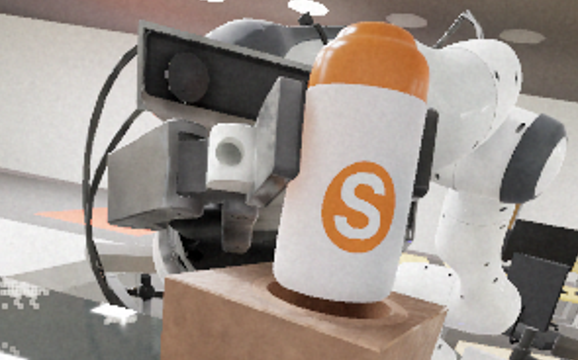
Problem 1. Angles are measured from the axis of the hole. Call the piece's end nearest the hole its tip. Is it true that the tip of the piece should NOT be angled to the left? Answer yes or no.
no
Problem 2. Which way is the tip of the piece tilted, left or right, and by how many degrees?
Right, 2.1 degrees
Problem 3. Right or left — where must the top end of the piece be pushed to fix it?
It must be pushed to the right.
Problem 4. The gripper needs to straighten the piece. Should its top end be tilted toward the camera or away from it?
toward
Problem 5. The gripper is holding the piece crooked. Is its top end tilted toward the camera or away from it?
away
